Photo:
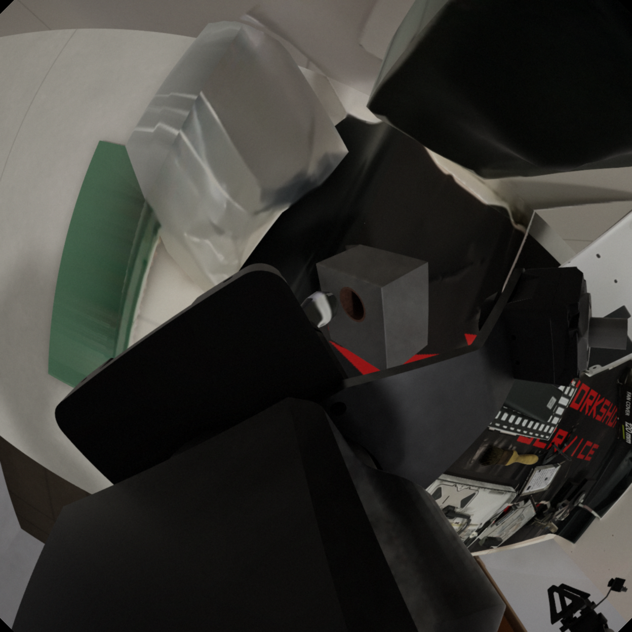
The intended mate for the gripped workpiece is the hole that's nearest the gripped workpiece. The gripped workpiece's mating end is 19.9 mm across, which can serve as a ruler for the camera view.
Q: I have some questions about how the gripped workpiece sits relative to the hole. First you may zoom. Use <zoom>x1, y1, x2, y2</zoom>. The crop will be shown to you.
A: <zoom>290, 240, 400, 350</zoom>
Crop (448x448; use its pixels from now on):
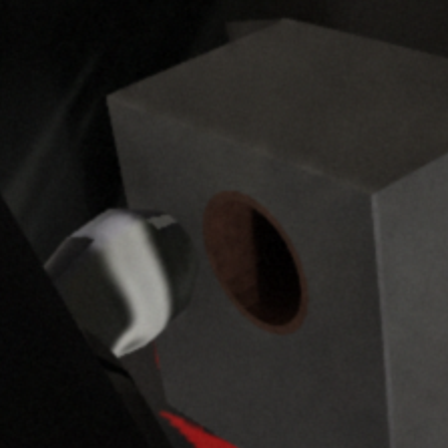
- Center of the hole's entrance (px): (253, 263)
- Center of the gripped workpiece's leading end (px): (165, 246)
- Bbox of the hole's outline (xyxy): [208, 200, 301, 326]
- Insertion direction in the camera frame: [0.80, -0.43, 0.42]
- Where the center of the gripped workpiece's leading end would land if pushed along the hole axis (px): (225, 215)
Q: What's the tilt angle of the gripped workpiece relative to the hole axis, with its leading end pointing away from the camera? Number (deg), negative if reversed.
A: 6
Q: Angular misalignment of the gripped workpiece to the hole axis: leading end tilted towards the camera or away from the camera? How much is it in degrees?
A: Away, 6°
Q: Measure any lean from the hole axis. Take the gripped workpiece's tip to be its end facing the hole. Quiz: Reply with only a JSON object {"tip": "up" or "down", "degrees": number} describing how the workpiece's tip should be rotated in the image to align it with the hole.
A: {"tip": "down", "degrees": 9}
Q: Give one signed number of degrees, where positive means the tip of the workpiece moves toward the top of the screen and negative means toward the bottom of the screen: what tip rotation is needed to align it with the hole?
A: -9
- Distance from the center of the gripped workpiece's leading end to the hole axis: 9.1 mm
